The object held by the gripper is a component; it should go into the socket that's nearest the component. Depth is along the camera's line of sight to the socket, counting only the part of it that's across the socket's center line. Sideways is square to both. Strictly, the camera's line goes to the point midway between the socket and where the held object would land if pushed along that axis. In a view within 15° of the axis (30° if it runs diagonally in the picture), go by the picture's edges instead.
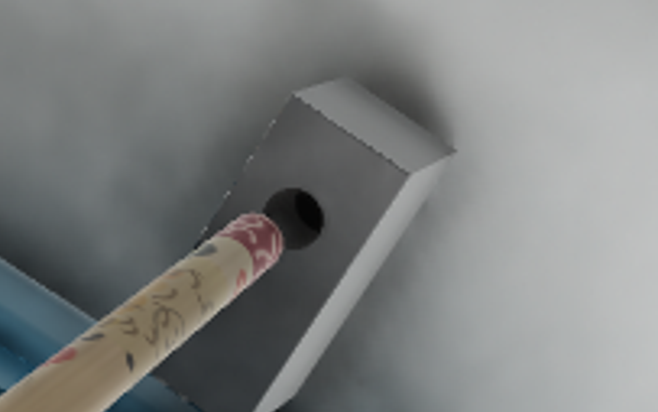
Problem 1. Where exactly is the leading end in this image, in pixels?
(257, 239)
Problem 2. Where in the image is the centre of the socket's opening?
(292, 218)
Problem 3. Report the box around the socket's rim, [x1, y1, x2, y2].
[262, 187, 323, 250]
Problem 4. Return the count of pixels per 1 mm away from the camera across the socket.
7.0
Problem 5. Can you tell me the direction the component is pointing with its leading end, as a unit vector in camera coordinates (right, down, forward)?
[0.38, -0.14, 0.92]
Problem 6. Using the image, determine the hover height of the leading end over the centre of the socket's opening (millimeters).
22.9
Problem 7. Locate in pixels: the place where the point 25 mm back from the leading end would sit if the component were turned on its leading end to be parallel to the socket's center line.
(195, 270)
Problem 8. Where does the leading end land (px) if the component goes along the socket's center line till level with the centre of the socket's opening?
(305, 215)
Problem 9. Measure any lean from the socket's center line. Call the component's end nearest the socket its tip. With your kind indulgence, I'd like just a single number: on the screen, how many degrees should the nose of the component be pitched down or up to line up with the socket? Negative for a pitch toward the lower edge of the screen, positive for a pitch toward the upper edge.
-4°
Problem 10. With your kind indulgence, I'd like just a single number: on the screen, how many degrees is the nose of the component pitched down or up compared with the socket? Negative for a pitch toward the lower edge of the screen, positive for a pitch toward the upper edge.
+4°
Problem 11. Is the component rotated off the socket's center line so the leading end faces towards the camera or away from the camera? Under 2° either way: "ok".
ok
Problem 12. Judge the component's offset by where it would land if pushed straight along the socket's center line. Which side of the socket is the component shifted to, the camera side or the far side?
The camera side, 1.9 mm.
